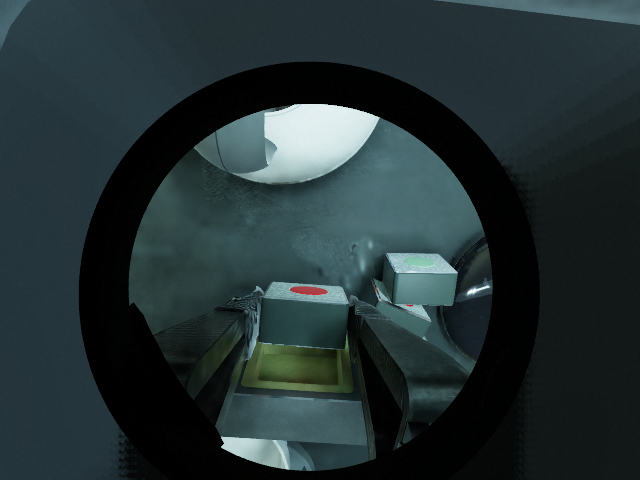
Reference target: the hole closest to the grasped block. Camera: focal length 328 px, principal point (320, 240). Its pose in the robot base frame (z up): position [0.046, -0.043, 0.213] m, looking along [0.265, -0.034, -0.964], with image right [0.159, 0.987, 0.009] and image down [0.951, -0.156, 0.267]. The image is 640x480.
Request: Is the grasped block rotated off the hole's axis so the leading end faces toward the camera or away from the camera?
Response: toward
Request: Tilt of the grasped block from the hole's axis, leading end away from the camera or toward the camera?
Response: toward
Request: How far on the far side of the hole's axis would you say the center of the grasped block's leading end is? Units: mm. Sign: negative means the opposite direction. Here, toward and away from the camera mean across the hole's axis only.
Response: -2
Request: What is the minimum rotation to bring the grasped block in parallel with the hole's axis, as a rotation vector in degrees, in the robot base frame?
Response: [4, 14, 1]
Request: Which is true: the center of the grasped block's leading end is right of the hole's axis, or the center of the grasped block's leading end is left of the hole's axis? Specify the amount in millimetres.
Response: 0 mm
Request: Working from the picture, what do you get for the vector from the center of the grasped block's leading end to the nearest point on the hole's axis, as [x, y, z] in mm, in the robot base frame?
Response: [0.0, -0.1, -1.7]
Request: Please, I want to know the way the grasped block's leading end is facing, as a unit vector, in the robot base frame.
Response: [0.93, -0.25, 0.25]
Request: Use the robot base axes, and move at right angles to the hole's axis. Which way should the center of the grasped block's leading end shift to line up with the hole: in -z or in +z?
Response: -z
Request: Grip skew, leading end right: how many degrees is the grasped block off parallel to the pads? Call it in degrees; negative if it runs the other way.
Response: 0
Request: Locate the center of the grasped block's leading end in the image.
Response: (302, 335)
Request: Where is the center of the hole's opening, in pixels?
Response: (300, 356)
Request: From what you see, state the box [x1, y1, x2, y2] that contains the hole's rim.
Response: [252, 332, 344, 386]
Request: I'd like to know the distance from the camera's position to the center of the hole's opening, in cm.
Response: 17.2 cm
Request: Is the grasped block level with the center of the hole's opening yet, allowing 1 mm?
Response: no
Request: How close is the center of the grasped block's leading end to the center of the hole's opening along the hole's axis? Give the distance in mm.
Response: 13 mm
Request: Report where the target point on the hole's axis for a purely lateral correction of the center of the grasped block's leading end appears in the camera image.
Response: (302, 333)
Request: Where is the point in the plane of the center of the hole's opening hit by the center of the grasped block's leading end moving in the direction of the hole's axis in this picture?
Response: (300, 358)
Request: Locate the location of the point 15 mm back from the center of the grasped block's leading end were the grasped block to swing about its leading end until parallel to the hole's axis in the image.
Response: (305, 307)
